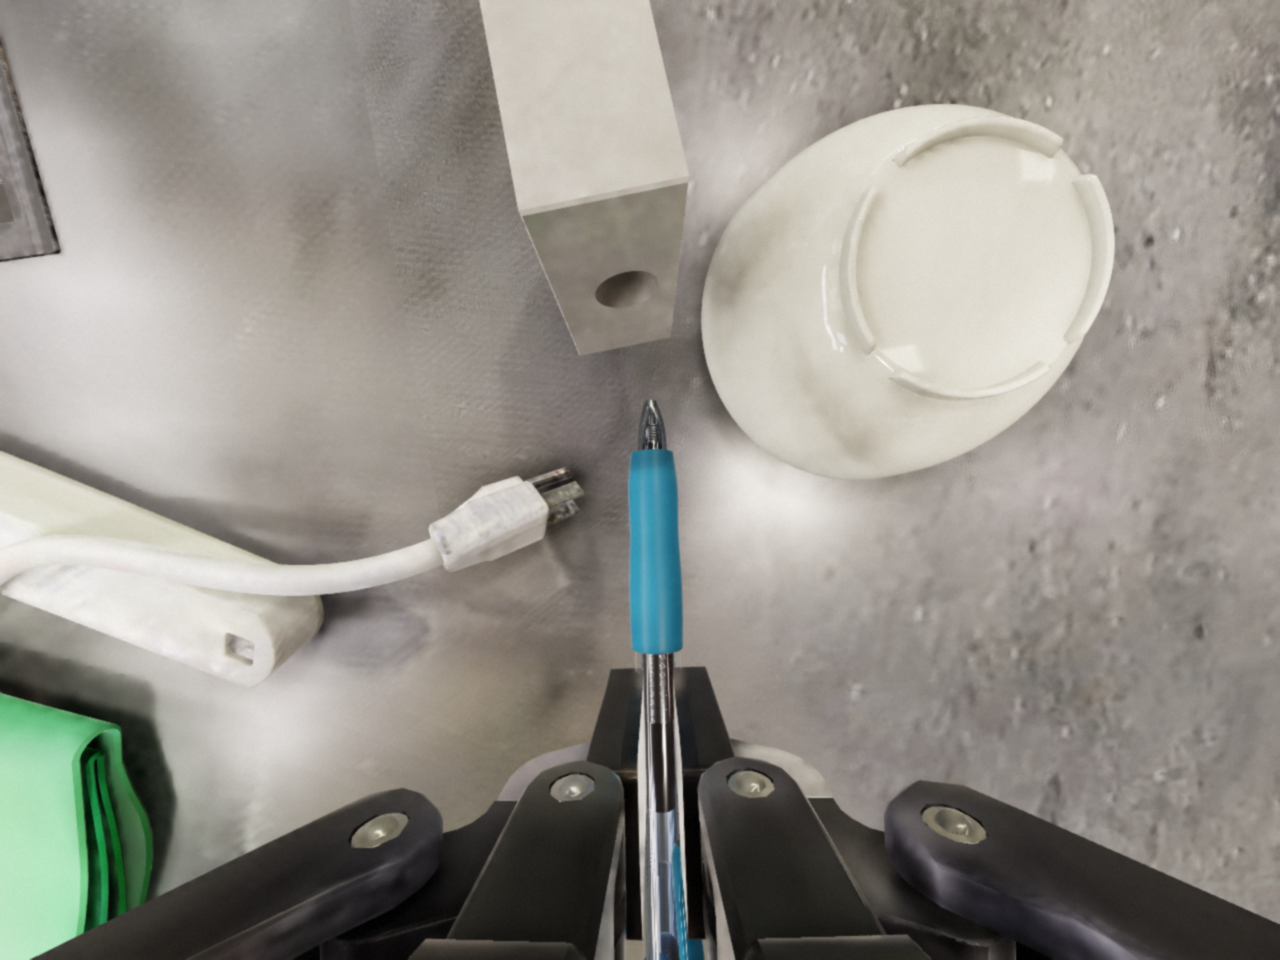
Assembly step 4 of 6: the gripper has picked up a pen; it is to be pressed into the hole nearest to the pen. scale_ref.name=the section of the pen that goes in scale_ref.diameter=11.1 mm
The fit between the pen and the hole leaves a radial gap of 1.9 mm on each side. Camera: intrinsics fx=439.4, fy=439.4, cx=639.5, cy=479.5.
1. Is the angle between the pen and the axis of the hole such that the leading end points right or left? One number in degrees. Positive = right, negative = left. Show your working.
Leading end at (650, 401)
50 mm back along its center line: (657, 627)
If it were straight, that would be at (695, 620)
The difference has a component of 38.3 px left
At about 4.63 px/mm, that's 38.3 / 4.63 = 8.3 mm
Its tail end leans asin(8.3 / 50) = 10° that way, so its leading end points right
Answer: 10
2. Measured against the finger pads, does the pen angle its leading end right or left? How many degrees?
0 degrees
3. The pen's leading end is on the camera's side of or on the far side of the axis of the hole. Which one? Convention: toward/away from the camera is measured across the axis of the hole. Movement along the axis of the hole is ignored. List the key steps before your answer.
Leading end at (650, 401), hole at (627, 290)
Gap along the axis ≈ 25.7 mm
Pushed straight in, it lands at (628, 297)
Its miss has a component of 6.8 px away from the camera
Scale that way ≈ 2.21 px/mm
Offset = 6.8 / 2.21 = 3.1 mm
Answer: far side
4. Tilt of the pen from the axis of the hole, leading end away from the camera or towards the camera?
away
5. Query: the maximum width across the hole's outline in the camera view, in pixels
65
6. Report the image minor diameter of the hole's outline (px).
34
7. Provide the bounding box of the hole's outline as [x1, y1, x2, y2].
[595, 270, 659, 307]
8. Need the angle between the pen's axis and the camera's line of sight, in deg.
71
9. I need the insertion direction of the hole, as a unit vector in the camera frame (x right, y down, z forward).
[-0.20, -0.98, 0.10]
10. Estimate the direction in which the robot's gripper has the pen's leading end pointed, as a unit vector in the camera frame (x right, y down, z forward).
[-0.03, -0.99, 0.16]
